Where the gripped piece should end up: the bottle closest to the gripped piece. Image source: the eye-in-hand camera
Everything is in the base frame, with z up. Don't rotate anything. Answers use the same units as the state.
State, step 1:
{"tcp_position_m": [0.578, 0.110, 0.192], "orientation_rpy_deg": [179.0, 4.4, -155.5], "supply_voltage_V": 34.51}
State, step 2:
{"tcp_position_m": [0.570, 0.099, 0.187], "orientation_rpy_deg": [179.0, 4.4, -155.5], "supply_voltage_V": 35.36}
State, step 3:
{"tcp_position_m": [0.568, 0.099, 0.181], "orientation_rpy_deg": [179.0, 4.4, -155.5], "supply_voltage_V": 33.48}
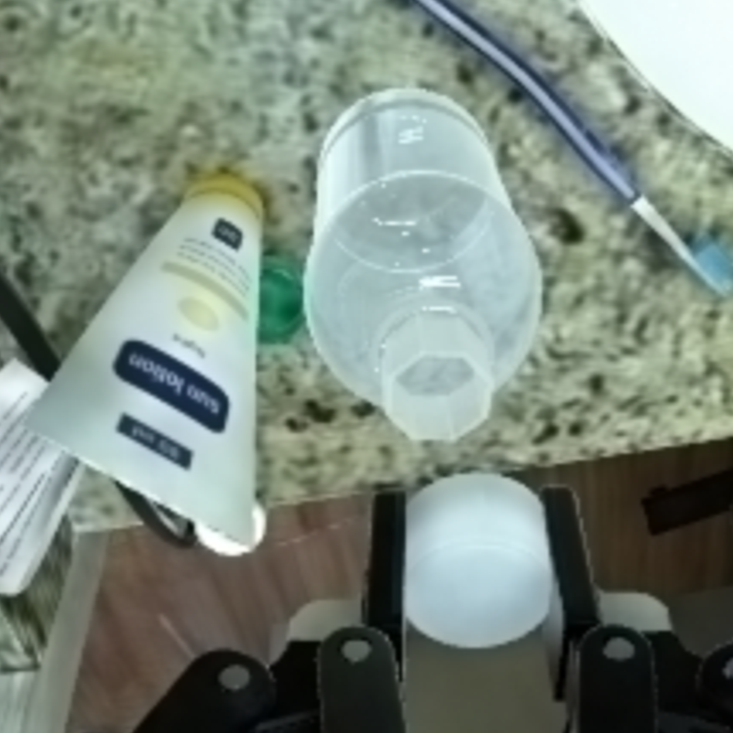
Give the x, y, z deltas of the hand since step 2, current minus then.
[-0.002, 0.000, -0.006]
